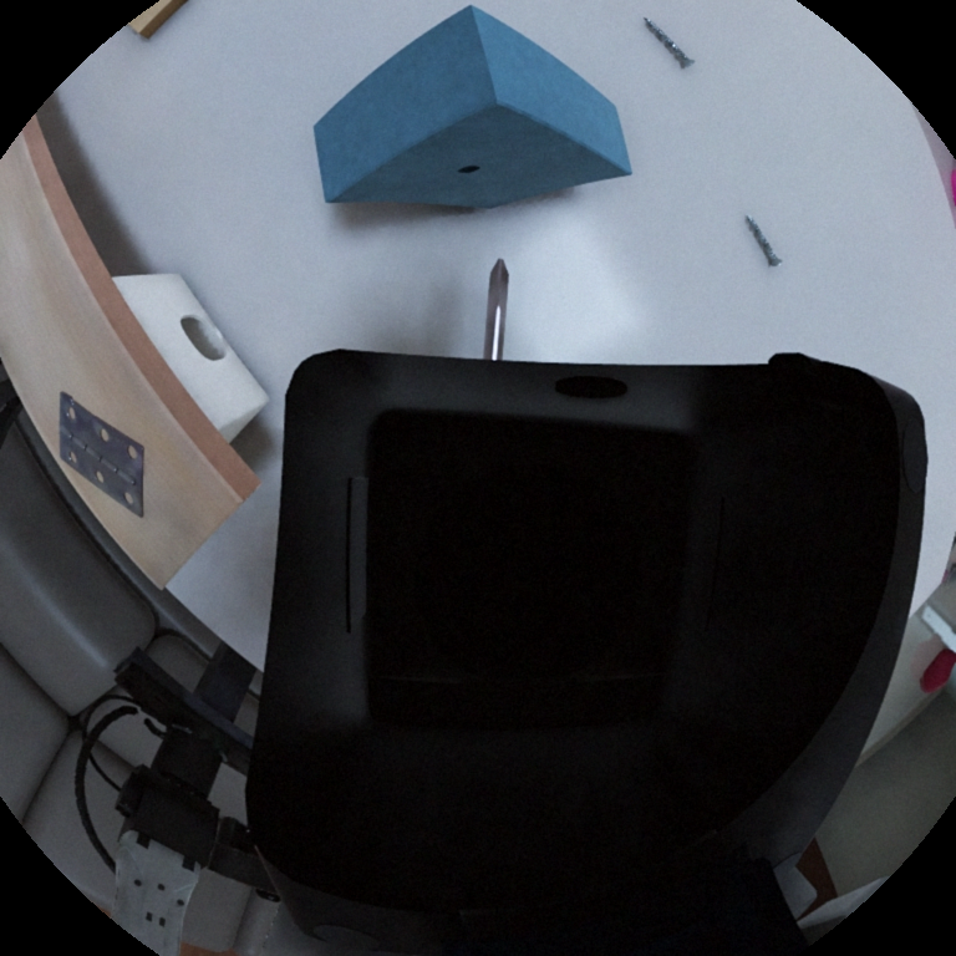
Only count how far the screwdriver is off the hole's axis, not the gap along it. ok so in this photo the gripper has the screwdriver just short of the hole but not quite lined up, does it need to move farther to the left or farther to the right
farther to the left
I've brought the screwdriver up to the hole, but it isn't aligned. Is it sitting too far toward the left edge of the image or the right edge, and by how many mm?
The right edge, 3.7 mm
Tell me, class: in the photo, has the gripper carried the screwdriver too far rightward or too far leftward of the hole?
It has carried it too far rightward.
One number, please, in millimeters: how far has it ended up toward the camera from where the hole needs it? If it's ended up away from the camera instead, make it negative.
+4.2 mm
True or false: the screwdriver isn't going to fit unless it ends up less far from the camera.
False
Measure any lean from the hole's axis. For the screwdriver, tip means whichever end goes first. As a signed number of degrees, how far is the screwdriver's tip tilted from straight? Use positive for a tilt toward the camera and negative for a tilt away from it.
-8°
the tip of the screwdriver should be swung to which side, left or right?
left
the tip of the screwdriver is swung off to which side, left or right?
right
